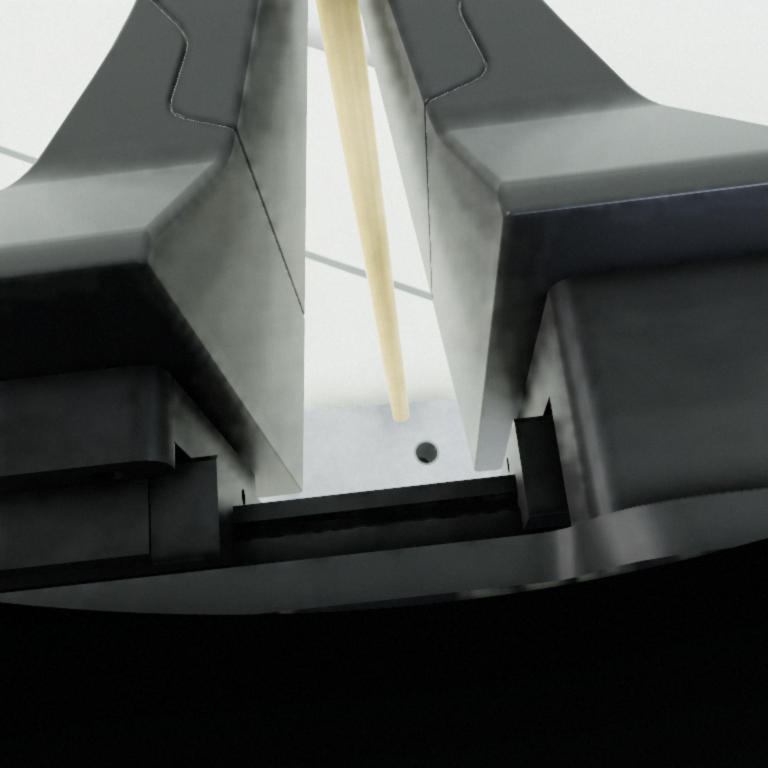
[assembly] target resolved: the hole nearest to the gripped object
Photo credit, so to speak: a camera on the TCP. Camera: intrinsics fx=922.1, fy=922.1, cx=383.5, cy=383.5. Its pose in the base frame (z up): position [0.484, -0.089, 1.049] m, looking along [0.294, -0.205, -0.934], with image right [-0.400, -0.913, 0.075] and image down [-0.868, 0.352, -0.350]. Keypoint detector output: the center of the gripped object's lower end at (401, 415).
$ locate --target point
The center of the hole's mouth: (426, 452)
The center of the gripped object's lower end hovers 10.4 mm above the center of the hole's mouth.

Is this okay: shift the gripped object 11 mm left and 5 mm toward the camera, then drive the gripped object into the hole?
Not yet. That move goes the wrong way. Swing the gripped object's tail end 8.4° right, pivoting on its lower end. Shift the gripped object 11 mm right and 5 mm toward the camera. Then push it straight in.

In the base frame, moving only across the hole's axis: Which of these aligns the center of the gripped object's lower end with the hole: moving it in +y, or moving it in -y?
-y

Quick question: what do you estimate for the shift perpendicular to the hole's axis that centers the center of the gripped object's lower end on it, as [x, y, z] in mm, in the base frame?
[-11.2, -4.7, 0.0]

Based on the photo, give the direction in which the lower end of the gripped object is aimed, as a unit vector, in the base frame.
[-0.08, -0.12, -0.99]

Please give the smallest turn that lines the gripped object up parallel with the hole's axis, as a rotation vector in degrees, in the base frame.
[7, -5, 0]

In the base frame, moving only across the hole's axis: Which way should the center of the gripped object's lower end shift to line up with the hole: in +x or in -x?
-x

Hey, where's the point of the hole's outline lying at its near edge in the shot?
(423, 462)

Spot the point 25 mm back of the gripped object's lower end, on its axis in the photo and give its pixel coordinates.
(396, 383)

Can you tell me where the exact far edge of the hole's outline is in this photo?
(429, 442)

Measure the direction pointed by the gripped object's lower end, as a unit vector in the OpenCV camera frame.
[0.07, 0.38, 0.92]

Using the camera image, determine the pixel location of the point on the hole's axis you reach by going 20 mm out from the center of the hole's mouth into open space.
(434, 432)

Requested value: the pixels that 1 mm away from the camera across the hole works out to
3.1

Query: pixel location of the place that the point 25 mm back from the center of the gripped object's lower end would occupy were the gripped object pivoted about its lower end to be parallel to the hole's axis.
(409, 385)

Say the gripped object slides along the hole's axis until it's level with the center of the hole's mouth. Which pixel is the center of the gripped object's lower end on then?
(397, 425)
